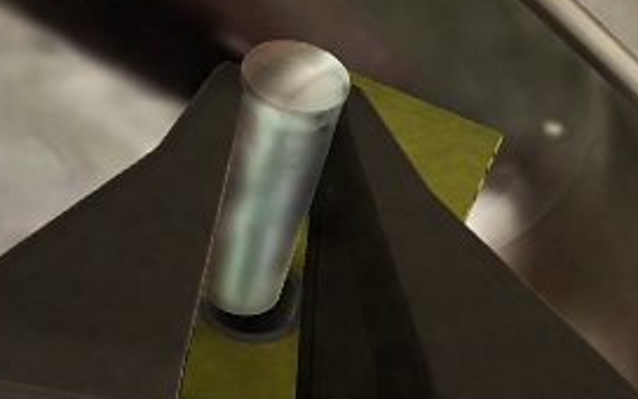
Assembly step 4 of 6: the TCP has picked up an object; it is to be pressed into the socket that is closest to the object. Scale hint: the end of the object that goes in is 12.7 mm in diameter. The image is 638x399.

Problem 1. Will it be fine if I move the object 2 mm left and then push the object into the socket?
No. That move goes the wrong way. Shift the object 2 mm right. Then push it straight in.

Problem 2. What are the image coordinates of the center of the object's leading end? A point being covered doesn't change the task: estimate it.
(240, 286)

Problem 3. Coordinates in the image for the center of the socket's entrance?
(249, 295)

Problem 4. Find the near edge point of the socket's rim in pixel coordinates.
(240, 332)

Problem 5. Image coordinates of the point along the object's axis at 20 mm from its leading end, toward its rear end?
(265, 191)

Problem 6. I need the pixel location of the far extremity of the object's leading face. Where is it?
(247, 257)

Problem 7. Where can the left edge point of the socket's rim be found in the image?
(202, 282)

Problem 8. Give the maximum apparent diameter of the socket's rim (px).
97

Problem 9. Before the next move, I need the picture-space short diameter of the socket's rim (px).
74

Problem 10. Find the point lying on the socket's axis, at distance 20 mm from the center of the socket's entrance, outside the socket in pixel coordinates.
(274, 203)

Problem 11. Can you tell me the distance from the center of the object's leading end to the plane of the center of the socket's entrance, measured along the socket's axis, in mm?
2

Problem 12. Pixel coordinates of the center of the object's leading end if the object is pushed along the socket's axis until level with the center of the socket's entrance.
(237, 294)
